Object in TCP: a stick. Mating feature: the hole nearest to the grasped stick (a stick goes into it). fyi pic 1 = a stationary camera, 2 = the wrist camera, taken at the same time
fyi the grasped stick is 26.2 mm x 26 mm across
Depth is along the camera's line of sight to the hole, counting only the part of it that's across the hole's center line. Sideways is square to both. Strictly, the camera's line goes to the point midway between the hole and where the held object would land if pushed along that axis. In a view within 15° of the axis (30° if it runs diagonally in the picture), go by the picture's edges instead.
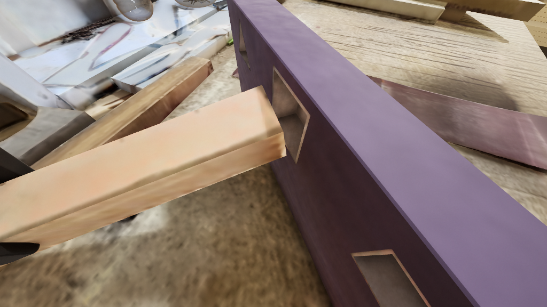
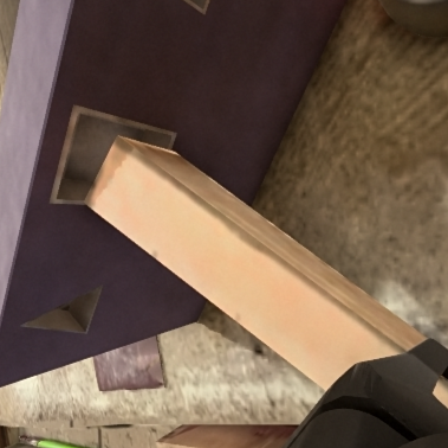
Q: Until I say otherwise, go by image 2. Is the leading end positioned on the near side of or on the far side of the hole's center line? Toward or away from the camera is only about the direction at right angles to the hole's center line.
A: far side
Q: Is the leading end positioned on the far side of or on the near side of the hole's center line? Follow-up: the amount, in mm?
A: far side, 2.9 mm
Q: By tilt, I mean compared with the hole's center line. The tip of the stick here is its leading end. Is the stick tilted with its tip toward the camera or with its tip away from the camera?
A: It's tilted 11° with its tip toward the camera.
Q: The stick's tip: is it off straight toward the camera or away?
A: Toward, by 11°.
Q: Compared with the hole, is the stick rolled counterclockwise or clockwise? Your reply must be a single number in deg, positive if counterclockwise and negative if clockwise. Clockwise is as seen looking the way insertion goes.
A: -8
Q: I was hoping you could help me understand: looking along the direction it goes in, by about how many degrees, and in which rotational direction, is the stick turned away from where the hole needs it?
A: 8° clockwise
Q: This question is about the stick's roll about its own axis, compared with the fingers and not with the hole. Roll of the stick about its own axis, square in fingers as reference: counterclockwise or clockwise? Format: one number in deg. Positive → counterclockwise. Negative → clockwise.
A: -8
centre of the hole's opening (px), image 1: (285, 118)
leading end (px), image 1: (275, 123)
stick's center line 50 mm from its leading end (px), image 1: (179, 160)
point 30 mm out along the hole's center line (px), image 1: (223, 135)
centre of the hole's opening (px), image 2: (118, 165)
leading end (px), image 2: (133, 174)
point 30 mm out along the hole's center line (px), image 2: (168, 208)
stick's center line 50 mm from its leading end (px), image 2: (238, 254)
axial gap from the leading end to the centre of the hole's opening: 4.7 mm
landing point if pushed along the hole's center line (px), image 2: (126, 168)
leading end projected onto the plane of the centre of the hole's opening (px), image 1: (284, 120)
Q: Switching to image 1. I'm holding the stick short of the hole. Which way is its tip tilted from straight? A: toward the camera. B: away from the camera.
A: A
